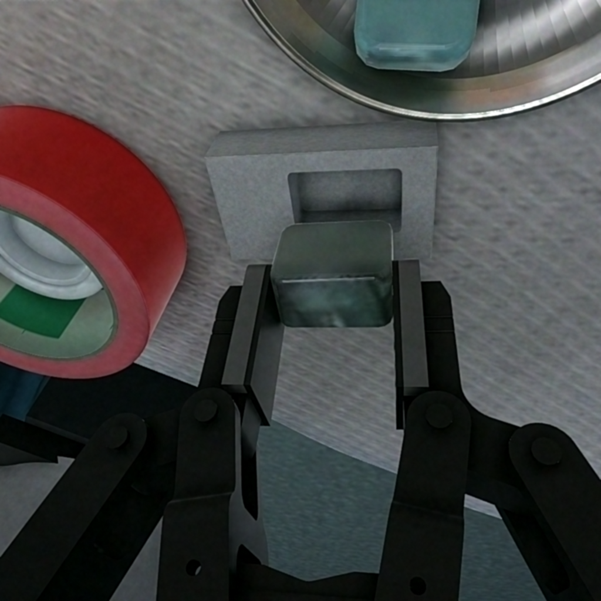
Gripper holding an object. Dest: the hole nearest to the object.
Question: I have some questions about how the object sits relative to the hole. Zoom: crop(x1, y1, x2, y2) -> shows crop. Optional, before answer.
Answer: crop(190, 70, 460, 340)
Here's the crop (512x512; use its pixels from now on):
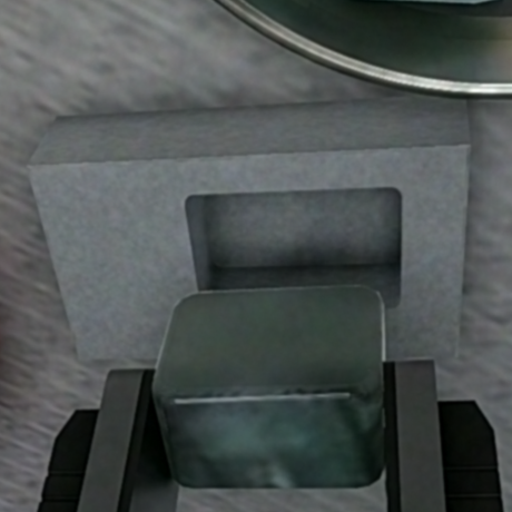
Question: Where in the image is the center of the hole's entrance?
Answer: (294, 253)
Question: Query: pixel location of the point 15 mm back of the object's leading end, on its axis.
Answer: (274, 397)
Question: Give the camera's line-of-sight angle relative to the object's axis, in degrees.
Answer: 37°
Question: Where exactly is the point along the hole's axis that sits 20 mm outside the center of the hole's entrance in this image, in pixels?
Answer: (283, 320)
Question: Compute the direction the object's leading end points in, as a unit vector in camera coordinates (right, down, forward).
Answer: [0.14, -0.67, 0.73]
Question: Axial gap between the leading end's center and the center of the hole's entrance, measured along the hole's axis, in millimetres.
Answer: 27 mm
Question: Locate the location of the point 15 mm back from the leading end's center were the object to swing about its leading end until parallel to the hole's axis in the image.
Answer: (272, 397)
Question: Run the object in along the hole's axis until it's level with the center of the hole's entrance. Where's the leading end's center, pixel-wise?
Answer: (297, 242)
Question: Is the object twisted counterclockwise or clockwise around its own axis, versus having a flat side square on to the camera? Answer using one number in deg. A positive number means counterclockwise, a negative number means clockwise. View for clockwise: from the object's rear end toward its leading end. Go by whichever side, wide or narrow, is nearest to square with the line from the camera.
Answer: 12
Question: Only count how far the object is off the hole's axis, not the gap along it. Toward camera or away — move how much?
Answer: 2 mm away from the camera.
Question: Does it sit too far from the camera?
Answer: No.
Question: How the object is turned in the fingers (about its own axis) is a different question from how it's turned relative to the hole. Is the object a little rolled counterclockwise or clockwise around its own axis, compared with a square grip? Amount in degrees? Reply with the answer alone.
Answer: Counterclockwise, 1°
